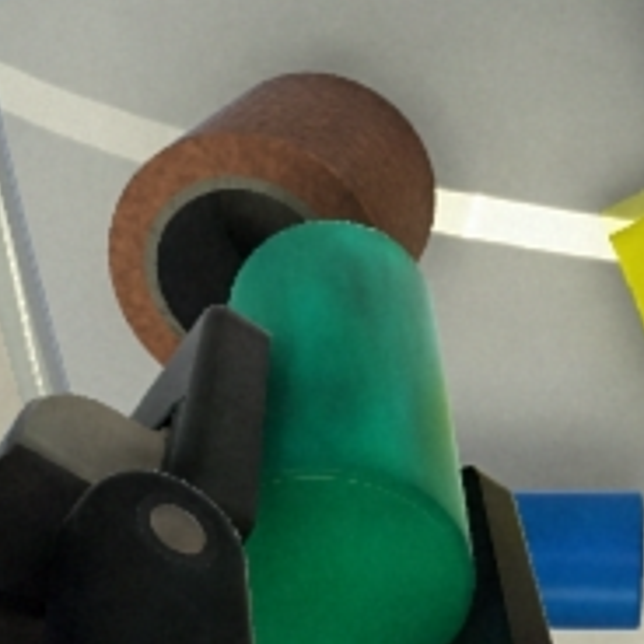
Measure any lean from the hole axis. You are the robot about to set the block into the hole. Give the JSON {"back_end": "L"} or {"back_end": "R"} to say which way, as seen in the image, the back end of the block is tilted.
{"back_end": "R"}
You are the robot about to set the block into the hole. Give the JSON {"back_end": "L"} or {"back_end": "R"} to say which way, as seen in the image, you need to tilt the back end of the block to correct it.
{"back_end": "L"}
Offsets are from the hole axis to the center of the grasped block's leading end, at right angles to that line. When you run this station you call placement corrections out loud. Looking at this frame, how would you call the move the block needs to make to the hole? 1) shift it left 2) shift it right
1
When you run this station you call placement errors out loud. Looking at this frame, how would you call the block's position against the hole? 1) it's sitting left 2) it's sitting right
2
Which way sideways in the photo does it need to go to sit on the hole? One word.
left
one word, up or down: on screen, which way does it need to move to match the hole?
down
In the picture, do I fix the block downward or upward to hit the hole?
Fix it downward in the picture.
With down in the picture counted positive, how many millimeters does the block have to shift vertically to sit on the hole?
4 mm
